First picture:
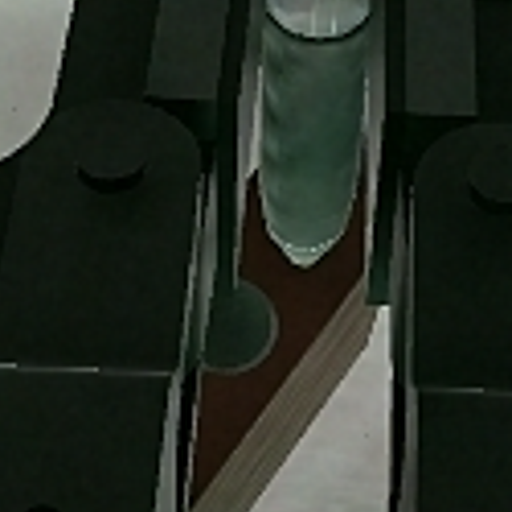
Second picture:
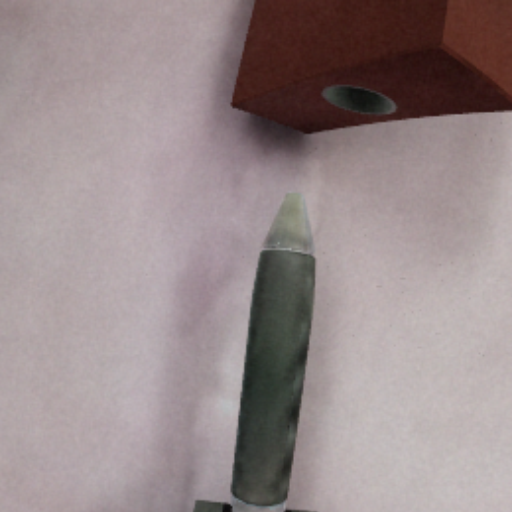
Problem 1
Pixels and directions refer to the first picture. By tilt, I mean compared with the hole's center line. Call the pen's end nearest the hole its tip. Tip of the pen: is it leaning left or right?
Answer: Right.

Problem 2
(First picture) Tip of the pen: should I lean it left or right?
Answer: Left.

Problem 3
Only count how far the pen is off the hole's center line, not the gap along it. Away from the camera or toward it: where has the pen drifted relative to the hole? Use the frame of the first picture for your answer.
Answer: Away from it

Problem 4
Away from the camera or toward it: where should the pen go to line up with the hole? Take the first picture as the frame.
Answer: Toward it

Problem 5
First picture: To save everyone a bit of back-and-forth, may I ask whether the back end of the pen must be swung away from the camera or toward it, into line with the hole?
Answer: Away

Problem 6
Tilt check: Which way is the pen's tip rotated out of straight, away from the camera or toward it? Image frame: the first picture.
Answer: The tip is rotated 2° away from the camera.

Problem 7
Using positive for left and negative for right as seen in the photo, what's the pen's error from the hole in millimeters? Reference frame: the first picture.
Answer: -7.2 mm
